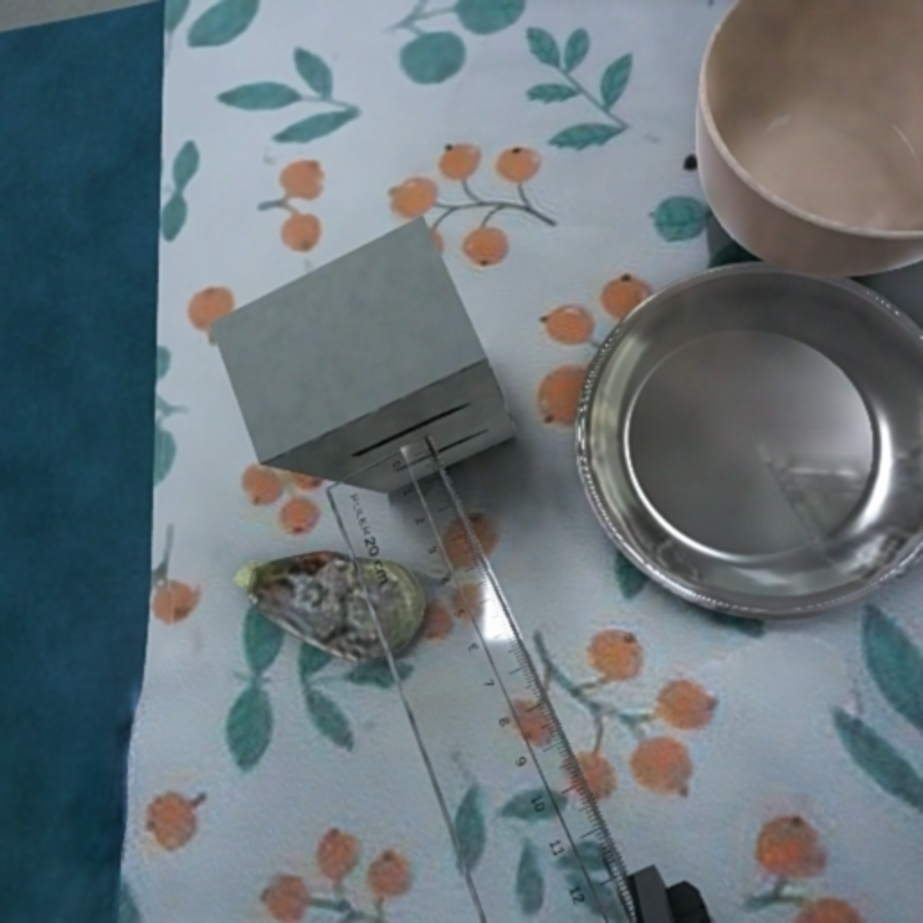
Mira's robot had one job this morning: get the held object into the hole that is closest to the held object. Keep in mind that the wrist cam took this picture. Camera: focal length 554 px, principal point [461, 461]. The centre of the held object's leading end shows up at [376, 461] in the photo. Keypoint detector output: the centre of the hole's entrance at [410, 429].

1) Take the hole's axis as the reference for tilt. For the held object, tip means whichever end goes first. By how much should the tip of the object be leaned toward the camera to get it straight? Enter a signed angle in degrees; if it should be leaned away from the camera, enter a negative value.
12°

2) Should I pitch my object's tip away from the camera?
No.

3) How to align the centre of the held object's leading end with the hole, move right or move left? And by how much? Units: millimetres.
14 mm right

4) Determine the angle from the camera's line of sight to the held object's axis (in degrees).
64

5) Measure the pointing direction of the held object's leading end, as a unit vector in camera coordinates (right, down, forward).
[-0.40, -0.83, 0.38]

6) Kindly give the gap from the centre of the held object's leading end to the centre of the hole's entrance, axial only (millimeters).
4

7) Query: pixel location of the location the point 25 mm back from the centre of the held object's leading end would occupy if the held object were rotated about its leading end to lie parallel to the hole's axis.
[404, 533]

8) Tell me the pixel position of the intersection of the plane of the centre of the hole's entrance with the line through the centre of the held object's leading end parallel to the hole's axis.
[371, 448]
